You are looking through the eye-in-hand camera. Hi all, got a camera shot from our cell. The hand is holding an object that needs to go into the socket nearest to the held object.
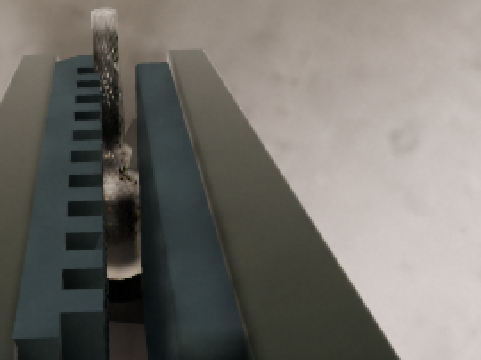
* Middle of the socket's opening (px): x=118, y=286
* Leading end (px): x=119, y=269
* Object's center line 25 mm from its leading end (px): x=104, y=30
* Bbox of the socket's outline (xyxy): [87, 271, 149, 302]
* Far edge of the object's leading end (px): x=119, y=254
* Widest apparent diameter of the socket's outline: 62 px
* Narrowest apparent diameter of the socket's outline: 31 px
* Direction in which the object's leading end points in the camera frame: [0.06, 0.89, 0.45]
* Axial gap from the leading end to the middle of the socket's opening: 4 mm
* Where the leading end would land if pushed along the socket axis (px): x=119, y=301
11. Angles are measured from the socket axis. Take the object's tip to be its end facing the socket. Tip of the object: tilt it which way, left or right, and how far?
3° to the left
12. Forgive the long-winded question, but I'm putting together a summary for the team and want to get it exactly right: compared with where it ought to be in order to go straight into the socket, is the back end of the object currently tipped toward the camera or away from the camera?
Toward
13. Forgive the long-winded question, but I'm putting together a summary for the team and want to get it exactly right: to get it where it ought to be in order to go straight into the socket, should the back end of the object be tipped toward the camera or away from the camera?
Away
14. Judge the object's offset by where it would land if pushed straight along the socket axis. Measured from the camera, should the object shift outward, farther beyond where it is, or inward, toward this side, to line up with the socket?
Outward
